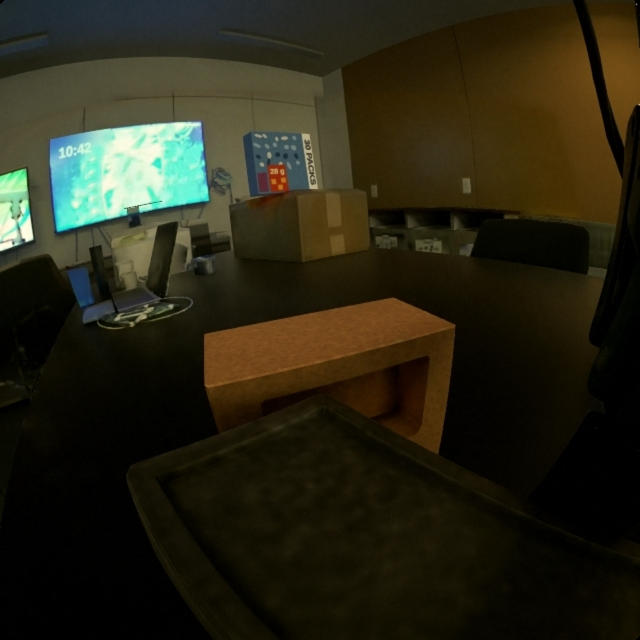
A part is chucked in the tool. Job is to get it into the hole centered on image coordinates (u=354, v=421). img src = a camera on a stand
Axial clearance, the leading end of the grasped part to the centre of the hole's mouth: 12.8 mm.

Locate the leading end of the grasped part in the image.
(240, 474)
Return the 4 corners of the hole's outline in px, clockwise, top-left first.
(257, 401), (429, 354), (422, 431), (276, 481)
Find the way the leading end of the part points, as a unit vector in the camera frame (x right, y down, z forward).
[-0.71, -0.25, 0.66]
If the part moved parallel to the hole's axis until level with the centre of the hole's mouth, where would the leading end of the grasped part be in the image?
(233, 439)
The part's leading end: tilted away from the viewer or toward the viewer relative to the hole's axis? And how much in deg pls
11° toward
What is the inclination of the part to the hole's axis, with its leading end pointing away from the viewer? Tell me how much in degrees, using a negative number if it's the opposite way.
-11
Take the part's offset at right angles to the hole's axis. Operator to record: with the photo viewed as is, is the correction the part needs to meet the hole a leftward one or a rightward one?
Rightward
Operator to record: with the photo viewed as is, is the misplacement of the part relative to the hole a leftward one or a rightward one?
Leftward
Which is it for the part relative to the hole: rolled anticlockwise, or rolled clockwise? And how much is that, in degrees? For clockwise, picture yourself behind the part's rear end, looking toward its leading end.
10° clockwise
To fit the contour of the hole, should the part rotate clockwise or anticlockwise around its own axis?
anticlockwise
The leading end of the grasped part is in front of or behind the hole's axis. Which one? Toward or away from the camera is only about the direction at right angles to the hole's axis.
in front
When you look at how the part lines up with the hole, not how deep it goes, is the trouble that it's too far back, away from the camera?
No
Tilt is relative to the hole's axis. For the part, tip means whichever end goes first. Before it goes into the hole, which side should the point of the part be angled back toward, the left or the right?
It should be angled back toward the right.
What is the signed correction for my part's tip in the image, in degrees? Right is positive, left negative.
24°
